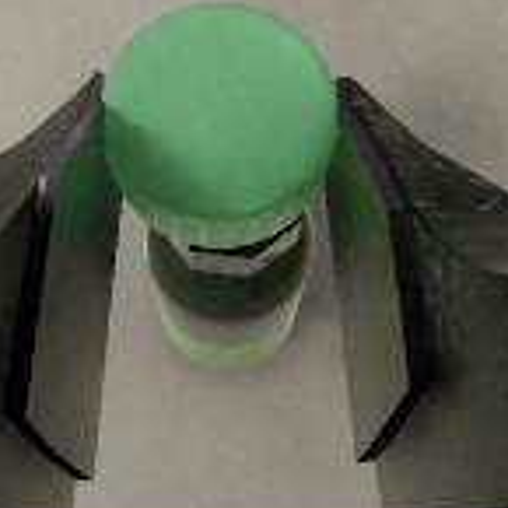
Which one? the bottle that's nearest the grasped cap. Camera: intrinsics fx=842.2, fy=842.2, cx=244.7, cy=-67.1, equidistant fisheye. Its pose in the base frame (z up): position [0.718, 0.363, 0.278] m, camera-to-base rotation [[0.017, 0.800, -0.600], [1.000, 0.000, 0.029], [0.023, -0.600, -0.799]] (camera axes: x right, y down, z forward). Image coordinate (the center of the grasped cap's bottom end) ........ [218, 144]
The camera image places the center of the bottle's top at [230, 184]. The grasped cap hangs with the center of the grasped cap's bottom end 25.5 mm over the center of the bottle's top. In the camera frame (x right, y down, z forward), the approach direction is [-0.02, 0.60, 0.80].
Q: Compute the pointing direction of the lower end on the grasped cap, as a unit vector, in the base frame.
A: [-0.03, -0.01, -1.00]
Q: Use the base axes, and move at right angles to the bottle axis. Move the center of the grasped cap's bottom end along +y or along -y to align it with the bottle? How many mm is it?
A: +y, 2 mm
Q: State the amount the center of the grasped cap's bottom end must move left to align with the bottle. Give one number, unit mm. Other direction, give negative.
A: -2
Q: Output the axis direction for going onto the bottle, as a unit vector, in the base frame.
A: [0.00, 0.00, -1.00]
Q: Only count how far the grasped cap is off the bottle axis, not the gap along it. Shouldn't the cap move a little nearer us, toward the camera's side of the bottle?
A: No
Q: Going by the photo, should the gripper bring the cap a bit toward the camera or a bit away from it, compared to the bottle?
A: A bit away from the camera, 2 mm.
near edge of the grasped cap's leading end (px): [217, 250]
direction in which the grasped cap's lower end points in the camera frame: [-0.03, 0.58, 0.82]
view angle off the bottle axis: 19.8°
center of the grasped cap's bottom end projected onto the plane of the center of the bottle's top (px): [219, 193]
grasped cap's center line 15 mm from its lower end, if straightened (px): [218, 106]
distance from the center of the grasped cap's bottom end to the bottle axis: 3 mm
